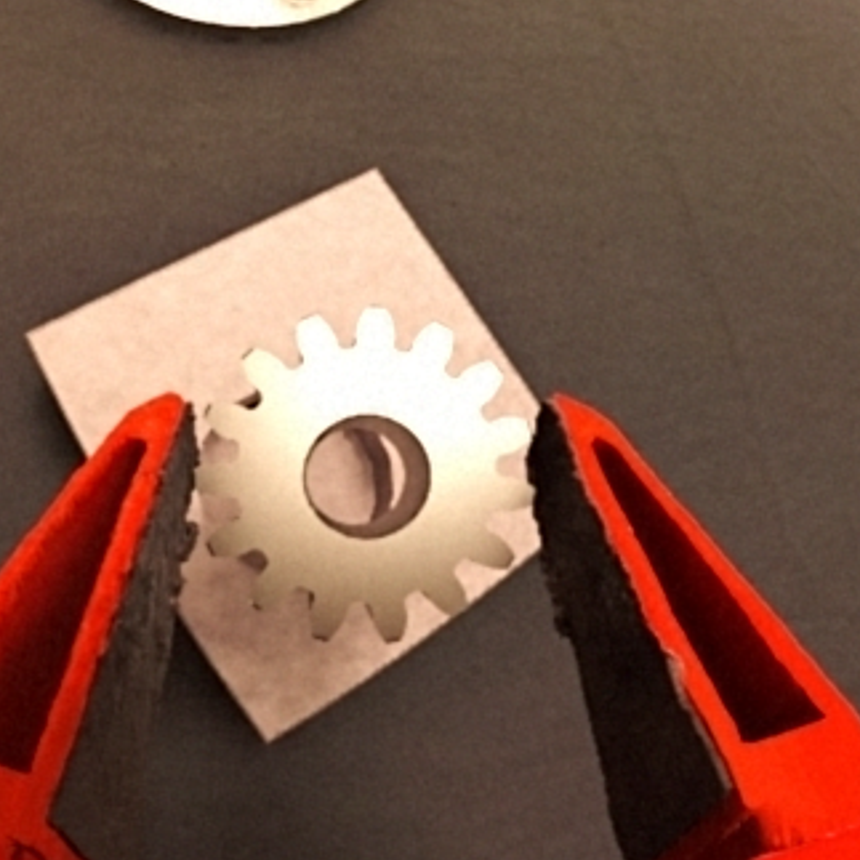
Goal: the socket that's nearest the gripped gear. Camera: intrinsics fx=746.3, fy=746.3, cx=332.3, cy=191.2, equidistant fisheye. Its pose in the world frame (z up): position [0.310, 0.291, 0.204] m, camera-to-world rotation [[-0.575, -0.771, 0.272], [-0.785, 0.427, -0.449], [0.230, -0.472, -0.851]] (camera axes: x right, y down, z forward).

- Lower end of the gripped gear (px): [354, 476]
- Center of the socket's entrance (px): [297, 480]
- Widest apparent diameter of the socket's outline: 199 px
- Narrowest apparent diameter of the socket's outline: 192 px
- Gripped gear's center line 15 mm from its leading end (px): [361, 476]

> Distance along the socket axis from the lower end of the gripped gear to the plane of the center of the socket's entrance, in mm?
Hard to tell when looking along the axis: about 42 to 60 mm. A side view would settle it.
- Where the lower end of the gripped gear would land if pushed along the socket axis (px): [291, 505]
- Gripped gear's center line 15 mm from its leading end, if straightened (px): [383, 462]

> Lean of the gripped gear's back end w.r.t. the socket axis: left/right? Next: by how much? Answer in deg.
11.4 deg left

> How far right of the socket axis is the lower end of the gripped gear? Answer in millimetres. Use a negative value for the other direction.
-1

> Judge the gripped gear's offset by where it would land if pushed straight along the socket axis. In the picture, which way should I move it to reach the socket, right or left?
right

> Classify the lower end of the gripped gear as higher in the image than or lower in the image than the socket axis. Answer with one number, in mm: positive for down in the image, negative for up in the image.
6

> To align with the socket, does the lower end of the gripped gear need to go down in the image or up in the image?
Up

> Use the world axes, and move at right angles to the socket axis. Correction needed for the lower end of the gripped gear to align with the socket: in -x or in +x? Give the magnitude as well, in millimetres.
4 mm +x

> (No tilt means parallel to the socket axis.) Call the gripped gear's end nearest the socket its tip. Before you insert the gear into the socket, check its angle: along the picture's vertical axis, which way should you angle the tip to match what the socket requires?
Down

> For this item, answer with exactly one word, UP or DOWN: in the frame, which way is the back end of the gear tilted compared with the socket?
DOWN

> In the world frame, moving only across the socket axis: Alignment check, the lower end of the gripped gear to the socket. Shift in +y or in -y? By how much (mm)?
4 mm -y

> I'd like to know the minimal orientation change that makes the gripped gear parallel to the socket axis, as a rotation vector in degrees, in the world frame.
[13, -1, 0]

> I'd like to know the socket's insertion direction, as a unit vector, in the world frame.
[0.00, 0.00, -1.00]
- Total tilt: 13.5 deg
